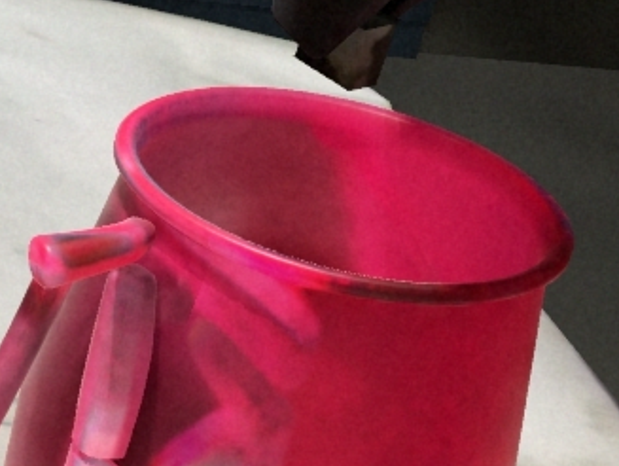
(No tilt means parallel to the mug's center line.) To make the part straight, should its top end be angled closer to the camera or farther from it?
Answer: It should be angled farther from the camera.
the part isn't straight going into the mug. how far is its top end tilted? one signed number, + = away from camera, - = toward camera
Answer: -3°
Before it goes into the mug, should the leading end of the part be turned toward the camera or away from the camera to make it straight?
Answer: toward
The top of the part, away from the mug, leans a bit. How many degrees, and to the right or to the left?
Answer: 3° to the right
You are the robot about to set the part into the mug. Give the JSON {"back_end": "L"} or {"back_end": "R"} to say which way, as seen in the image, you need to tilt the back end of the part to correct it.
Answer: {"back_end": "L"}
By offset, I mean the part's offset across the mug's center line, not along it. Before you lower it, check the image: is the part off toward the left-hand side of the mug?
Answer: Yes
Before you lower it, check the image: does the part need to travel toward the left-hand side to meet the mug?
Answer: No
